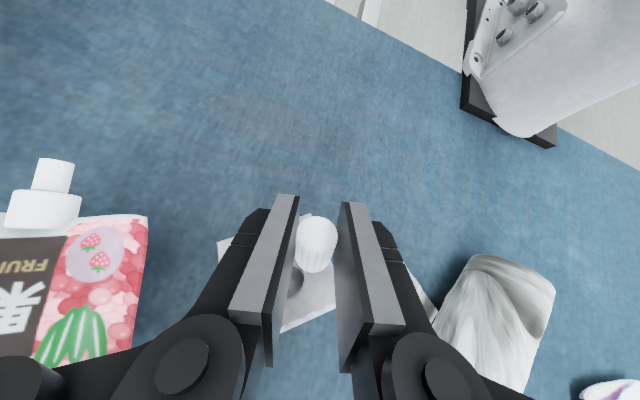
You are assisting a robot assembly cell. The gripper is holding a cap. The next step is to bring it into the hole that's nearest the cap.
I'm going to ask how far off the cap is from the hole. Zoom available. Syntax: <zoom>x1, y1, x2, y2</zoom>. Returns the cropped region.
<zoom>210, 180, 380, 350</zoom>
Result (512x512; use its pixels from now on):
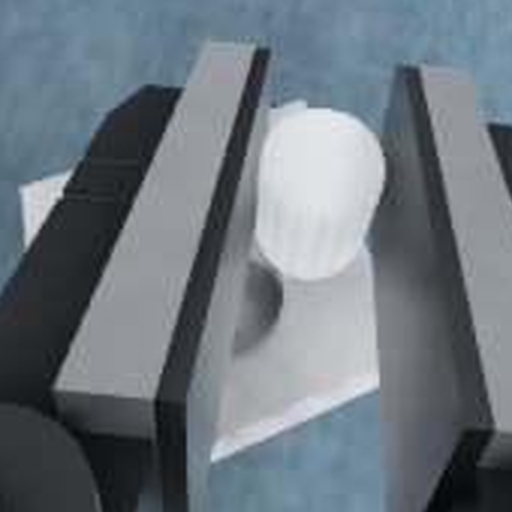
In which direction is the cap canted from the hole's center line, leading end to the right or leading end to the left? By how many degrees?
left, 4.1°
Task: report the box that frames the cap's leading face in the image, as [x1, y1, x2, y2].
[256, 183, 361, 283]
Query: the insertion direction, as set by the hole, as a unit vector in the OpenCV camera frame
[-0.04, 0.58, 0.82]
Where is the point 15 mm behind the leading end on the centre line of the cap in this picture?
(320, 171)
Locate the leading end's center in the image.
(308, 230)
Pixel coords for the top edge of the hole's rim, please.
(231, 236)
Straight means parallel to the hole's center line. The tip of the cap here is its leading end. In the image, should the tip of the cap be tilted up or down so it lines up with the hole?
up
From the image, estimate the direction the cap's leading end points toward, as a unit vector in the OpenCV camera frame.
[-0.11, 0.65, 0.75]
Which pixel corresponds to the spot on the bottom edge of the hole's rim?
(219, 359)
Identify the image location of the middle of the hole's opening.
(225, 294)
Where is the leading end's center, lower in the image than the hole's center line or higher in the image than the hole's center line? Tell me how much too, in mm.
higher, 2.3 mm
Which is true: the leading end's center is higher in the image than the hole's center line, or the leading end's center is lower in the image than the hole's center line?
higher
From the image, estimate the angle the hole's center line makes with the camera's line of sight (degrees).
15.0°
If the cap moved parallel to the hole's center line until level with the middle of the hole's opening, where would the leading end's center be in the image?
(306, 280)
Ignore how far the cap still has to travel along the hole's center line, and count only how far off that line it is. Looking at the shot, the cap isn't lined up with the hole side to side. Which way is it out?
Right
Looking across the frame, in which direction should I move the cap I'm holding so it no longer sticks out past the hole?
To the left.
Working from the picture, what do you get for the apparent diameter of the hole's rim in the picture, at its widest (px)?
125 px
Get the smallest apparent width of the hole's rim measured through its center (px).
112 px
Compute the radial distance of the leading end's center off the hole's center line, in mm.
13.1 mm
